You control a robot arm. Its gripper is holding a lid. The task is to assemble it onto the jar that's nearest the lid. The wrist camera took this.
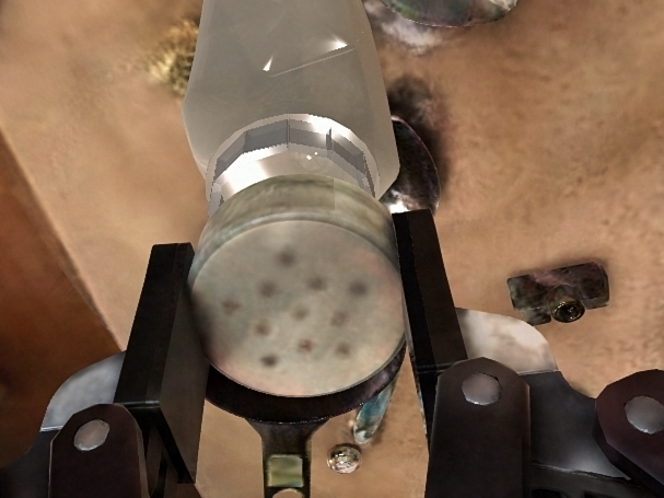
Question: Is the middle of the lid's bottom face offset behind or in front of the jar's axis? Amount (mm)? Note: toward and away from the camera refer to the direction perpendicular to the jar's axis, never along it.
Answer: behind, 0.7 mm
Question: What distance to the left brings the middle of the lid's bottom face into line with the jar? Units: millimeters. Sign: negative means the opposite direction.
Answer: 2.0
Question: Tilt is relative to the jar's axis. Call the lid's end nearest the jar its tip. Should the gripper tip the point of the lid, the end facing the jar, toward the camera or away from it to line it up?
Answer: Toward the camera
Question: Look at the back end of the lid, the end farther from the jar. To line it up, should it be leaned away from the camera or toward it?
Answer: Away
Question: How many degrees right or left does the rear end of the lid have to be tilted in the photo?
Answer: 2.1° right.
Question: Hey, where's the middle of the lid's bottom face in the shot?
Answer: (301, 264)
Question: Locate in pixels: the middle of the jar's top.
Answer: (291, 213)
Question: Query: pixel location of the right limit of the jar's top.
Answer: (376, 213)
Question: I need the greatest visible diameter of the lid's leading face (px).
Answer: 210 px
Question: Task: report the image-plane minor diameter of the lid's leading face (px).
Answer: 173 px
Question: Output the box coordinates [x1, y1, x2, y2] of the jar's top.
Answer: [207, 143, 375, 274]
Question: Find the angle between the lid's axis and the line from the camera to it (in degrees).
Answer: 34.2°
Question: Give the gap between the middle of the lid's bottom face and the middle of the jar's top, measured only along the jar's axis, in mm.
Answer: 14.8 mm
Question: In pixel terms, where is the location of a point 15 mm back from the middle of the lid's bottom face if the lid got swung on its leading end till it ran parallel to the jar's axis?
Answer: (301, 321)
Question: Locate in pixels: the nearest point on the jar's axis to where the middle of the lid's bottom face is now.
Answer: (291, 261)
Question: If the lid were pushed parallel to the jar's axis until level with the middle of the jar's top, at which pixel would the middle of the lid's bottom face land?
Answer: (301, 216)
